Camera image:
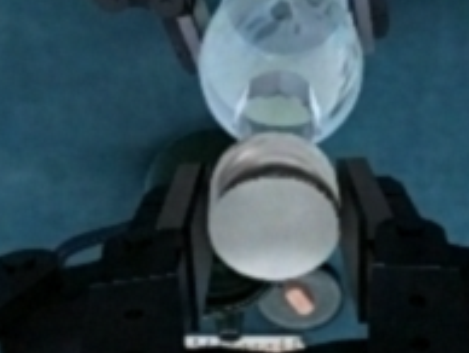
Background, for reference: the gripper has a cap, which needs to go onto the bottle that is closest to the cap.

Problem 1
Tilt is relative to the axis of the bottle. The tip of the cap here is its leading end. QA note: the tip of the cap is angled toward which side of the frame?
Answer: Left
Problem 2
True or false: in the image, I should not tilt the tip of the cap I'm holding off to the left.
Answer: True
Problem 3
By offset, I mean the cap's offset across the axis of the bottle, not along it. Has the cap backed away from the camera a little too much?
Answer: No
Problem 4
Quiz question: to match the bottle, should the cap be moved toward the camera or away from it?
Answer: Away from it
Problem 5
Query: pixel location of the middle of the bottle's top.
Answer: (277, 130)
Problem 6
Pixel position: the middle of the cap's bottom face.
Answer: (273, 184)
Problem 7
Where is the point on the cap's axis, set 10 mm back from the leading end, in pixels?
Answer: (274, 207)
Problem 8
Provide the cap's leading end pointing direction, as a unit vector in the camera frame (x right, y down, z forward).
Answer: [-0.05, -0.49, 0.87]
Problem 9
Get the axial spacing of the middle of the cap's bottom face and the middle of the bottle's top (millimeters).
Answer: 31.5
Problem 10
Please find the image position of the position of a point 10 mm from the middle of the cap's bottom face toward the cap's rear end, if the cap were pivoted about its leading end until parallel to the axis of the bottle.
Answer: (272, 206)
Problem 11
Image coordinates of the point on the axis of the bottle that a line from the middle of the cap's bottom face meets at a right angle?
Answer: (273, 189)
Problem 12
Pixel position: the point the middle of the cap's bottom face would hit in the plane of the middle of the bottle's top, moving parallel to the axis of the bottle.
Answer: (277, 125)
